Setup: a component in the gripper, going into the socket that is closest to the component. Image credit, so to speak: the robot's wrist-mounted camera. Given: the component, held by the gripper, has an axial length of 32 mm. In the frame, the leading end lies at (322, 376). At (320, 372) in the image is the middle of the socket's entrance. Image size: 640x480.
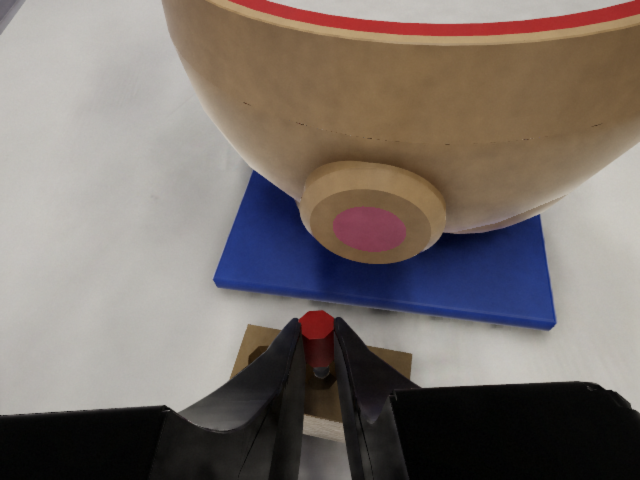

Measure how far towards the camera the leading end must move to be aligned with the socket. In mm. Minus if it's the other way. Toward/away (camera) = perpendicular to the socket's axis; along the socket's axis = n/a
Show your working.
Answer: Leading end at (322, 376), socket at (320, 372)
Gap along the axis ≈ 0.8 mm
Pushed straight in, it lands at (322, 376)
Its miss has a component of 4.6 px closer to the camera
Scale that way ≈ 2.59 px/mm
Offset = 4.6 / 2.59 = 1.8 mm
So: -1.8
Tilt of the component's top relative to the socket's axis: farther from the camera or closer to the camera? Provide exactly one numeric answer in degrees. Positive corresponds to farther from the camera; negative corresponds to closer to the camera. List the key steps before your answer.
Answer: If it were straight, the component would be seen about 18° from end-on
It's seen about 32° from end-on
Its top leans 32 - 18 = 14° farther from the camera, so its leading end points closer to the camera
So: 14
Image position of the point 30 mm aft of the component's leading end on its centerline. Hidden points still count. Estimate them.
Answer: (316, 326)
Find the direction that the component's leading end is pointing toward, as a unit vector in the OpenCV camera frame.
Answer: [0.07, 0.76, 0.65]
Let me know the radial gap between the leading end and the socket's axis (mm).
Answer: 1.8 mm
